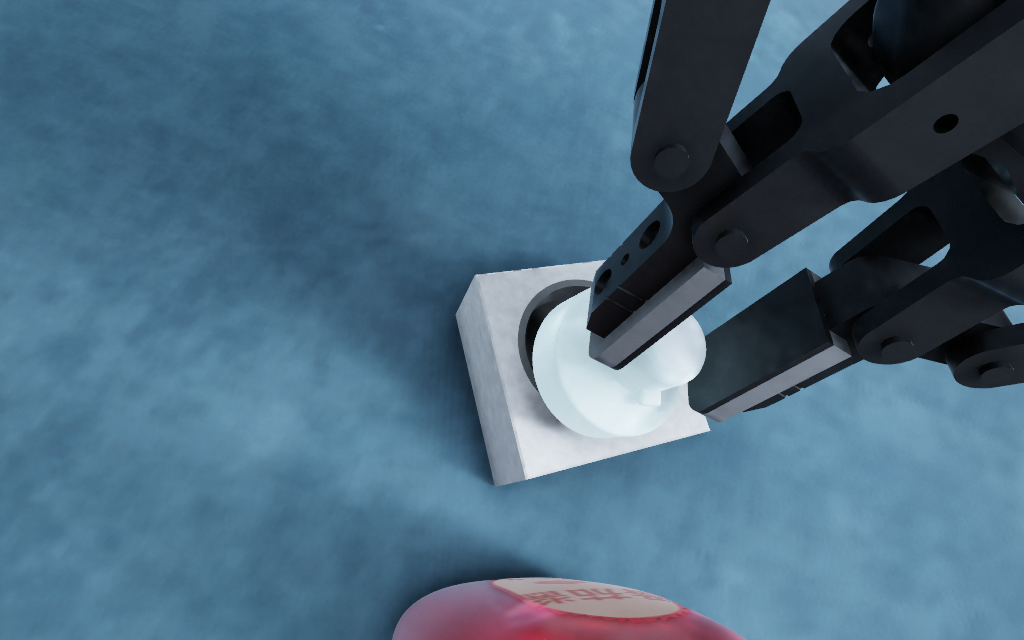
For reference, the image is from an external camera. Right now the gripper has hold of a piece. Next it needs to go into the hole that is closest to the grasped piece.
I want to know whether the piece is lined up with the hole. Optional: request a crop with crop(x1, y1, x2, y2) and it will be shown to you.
crop(370, 140, 750, 520)
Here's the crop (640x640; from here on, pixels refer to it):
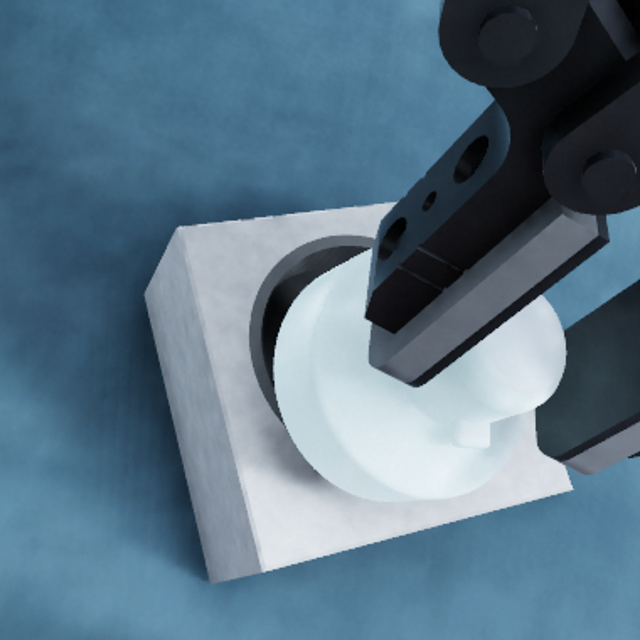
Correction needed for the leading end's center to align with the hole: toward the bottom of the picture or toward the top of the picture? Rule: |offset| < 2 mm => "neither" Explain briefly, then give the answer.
Leading end at (380,379), hole at (367,347)
Gap along the axis ≈ 14.8 mm
Pushed straight in, it lands at (347,400)
Its miss has a component of 54.9 px toward the bottom of the picture
Scale that way ≈ 4.97 px/mm
Offset = 54.9 / 4.97 = 11.0 mm
Final answer: Up
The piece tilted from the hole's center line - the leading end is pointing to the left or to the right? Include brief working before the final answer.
Leading end at (380,379)
30 mm back along its center line: (492,347)
If it were straight, that would be at (468,323)
The difference has a component of 23.6 px to the right
At about 6.19 px/mm, that's 23.6 / 6.19 = 3.8 mm
Its tail end leans asin(3.8 / 30) = 7° that way, so its leading end points to the left
Final answer: Left
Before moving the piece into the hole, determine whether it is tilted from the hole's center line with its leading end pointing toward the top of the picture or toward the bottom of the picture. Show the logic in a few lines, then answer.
Leading end at (380,379)
30 mm back along its center line: (492,347)
If it were straight, that would be at (468,323)
The difference has a component of 20.5 px toward the bottom of the picture
At about 6.59 px/mm, that's 20.5 / 6.59 = 3.1 mm
Its tail end leans asin(3.1 / 30) = 6° that way, so its leading end points toward the top of the picture
Final answer: Up
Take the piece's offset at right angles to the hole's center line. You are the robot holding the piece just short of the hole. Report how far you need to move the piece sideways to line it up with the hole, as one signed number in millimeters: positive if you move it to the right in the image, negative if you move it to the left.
+4.8 mm
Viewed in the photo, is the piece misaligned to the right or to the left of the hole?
Left
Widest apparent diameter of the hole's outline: 224 px
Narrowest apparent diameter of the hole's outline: 191 px
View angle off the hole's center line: 30°
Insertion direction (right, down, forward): [-0.28, 0.35, 0.90]
